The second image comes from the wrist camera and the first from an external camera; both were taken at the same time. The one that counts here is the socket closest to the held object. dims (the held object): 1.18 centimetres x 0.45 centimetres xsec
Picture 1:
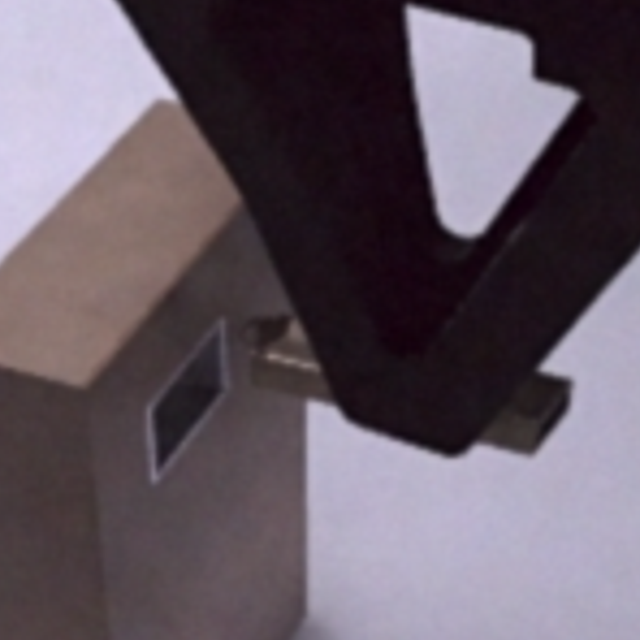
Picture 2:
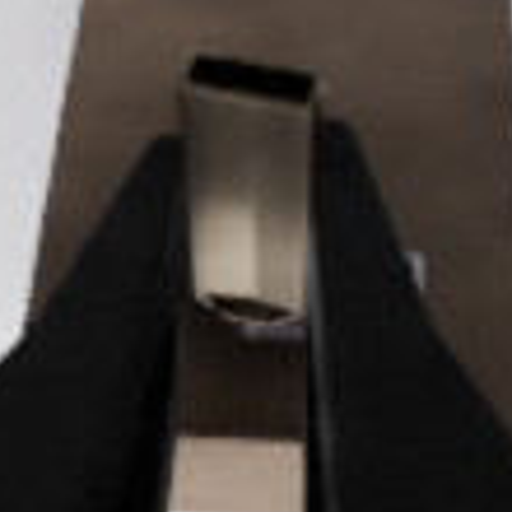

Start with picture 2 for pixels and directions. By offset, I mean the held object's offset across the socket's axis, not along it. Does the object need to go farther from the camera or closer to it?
Farther from the camera, by 3 mm.
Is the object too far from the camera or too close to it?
Too close to the camera, by 3 mm.
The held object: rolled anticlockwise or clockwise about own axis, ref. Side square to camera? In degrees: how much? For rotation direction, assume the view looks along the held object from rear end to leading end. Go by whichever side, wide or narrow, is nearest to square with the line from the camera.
Clockwise, 14 degrees
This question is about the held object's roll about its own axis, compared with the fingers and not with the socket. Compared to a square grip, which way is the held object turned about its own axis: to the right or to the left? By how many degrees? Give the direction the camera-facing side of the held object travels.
Left, 11 degrees
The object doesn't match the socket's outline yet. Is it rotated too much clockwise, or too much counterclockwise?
It's rotated too much clockwise.
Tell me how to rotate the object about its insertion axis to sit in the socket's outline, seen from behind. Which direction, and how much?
Counterclockwise, 10 degrees
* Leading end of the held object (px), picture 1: (242,341)
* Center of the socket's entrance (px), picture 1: (188,399)
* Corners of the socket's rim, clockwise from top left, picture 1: (220,322), (223,391), (156,477), (151,408)
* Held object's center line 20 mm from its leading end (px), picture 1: (402,381)
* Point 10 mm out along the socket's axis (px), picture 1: (266,420)
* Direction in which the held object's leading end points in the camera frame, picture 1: [-0.83, -0.27, 0.49]
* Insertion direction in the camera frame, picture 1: [-0.84, -0.27, 0.48]
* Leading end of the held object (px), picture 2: (253,306)
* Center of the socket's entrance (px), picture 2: (332,295)
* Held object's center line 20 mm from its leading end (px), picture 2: (252,198)
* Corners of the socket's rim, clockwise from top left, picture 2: (253,252), (413,258), (414,339), (248,333)
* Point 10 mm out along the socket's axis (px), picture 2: (336,244)
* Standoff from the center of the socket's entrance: 3 mm
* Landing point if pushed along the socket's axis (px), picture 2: (253,321)
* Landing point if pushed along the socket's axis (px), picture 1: (219,335)
